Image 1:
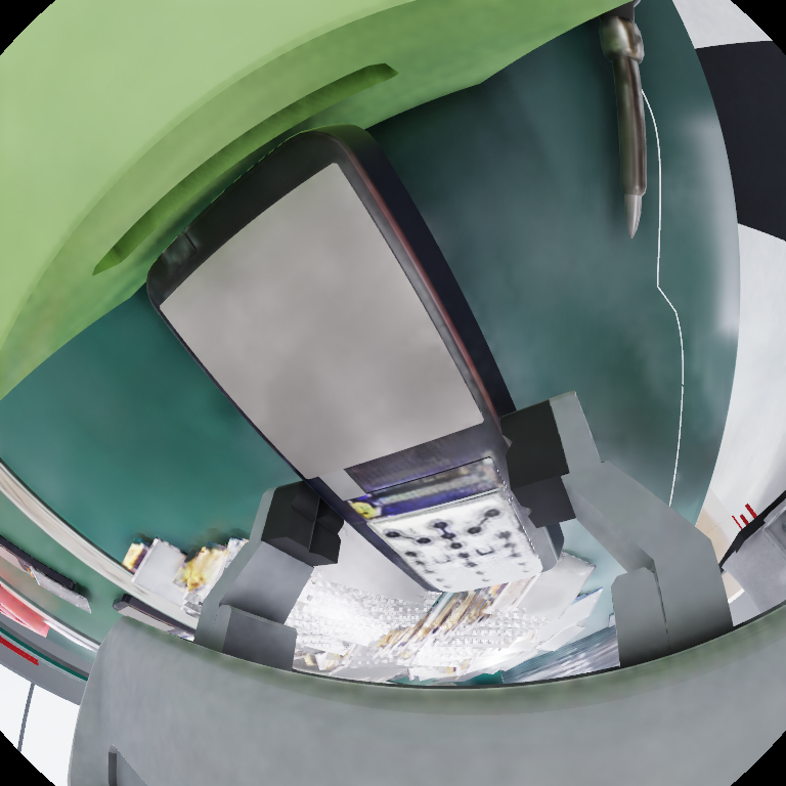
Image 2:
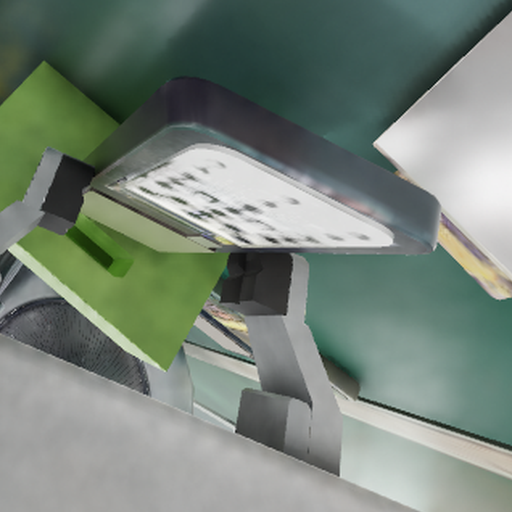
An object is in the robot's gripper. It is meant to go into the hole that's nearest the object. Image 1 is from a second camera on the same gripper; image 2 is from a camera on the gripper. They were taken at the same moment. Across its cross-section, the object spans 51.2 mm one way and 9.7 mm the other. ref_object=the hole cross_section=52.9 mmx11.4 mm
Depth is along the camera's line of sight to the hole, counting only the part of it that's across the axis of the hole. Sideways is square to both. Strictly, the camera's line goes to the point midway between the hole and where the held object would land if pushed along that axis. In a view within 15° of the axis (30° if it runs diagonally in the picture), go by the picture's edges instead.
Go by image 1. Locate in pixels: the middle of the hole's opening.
[227, 158]
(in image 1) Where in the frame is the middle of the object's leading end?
[223, 197]
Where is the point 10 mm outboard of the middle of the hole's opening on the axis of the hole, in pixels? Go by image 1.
[264, 215]
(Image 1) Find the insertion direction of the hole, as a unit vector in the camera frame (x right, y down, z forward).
[-0.46, -0.72, -0.52]
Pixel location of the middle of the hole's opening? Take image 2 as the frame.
[79, 229]
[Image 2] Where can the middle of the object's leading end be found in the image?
[110, 216]
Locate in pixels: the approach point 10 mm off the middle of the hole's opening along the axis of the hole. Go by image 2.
[86, 227]
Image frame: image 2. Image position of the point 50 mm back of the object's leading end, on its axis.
[149, 206]
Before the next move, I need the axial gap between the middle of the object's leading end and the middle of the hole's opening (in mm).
2 mm
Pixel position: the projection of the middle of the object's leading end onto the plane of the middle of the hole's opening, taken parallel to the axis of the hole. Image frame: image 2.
[108, 217]
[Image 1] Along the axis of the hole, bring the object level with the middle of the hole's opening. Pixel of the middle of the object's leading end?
[216, 187]
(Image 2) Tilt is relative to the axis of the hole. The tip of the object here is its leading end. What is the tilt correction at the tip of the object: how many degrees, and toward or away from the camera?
4° toward the camera
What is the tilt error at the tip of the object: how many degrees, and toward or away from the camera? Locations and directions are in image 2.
4° away from the camera
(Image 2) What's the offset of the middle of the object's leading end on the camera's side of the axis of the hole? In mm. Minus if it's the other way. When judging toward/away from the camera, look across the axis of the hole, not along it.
-14
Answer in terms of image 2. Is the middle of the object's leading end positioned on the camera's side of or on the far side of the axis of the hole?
far side
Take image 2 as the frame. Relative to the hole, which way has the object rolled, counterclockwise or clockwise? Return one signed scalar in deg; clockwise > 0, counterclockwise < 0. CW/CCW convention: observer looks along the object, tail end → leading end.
-14
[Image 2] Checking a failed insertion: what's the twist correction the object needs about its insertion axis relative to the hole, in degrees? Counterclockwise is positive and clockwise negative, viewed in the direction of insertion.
-14°
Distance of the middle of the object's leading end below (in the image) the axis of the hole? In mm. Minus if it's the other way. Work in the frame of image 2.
-1
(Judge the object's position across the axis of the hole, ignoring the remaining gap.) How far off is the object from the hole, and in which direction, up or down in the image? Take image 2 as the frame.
1 mm up
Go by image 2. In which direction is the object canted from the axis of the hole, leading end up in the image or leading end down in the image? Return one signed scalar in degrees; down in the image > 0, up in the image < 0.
0
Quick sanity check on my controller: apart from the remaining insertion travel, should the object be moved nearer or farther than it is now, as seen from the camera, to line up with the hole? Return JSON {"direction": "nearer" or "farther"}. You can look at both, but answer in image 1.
{"direction": "nearer"}
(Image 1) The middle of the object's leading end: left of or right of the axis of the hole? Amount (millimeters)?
left, 4 mm
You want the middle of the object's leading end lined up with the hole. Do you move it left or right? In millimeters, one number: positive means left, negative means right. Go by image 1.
-4
